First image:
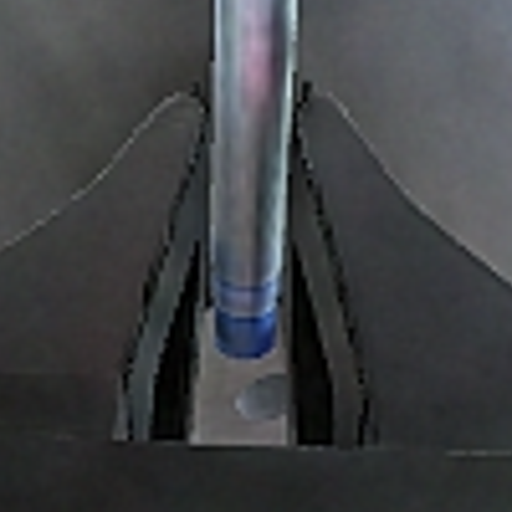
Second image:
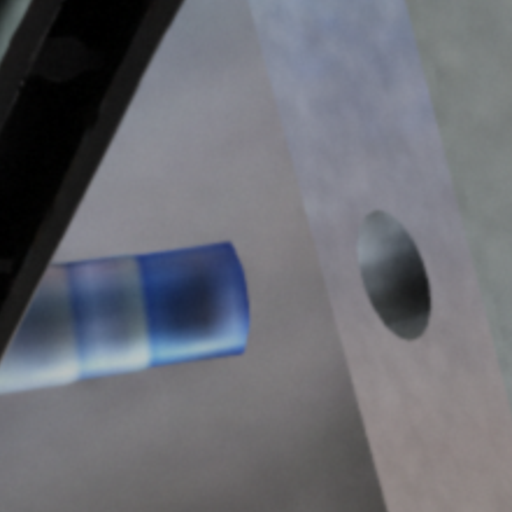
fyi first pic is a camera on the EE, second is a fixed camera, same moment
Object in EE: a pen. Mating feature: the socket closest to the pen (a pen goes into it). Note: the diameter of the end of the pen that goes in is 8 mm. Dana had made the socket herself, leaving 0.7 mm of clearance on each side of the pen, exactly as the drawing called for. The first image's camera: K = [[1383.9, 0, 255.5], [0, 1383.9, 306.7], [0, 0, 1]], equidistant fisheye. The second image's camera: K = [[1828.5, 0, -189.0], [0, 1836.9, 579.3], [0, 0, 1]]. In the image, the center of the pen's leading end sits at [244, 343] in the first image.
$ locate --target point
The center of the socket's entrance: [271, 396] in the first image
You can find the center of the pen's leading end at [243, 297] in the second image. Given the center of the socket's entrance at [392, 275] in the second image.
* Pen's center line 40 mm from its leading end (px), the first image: [253, 51]
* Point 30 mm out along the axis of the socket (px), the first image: [200, 208]
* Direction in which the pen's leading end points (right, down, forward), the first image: [-0.03, 0.79, 0.61]
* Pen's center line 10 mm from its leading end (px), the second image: [94, 318]
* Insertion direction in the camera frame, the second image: [0.93, -0.34, 0.12]
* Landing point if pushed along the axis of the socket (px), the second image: [395, 243]
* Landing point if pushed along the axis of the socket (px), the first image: [270, 410]
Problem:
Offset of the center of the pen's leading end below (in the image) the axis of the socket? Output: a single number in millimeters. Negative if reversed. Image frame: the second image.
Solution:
-2.0
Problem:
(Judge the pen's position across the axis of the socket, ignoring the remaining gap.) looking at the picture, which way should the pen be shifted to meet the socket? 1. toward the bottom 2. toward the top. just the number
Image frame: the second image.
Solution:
1
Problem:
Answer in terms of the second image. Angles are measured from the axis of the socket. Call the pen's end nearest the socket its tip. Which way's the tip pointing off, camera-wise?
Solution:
Toward the camera.
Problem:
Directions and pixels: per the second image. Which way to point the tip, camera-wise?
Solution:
Away from the camera.
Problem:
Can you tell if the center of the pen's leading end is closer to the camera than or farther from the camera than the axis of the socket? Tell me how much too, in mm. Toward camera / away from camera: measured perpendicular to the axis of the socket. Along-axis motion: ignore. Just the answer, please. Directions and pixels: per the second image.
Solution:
Closer, 1.7 mm
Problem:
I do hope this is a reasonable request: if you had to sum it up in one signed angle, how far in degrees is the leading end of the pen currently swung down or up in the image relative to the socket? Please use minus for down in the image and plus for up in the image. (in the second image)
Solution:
-11°
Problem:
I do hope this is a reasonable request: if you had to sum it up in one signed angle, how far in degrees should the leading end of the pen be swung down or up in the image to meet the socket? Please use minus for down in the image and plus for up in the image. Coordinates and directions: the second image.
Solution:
+11°
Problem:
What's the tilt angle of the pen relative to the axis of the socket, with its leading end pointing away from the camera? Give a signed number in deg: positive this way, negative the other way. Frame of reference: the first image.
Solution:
5
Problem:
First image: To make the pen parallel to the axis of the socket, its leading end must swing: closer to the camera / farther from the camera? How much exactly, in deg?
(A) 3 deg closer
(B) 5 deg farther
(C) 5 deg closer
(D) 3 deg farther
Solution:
C
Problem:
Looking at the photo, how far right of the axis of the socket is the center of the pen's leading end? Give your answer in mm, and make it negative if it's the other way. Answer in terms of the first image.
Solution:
-0.8
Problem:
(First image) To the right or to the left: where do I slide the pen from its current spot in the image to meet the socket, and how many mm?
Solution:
To the right, 0.8 mm
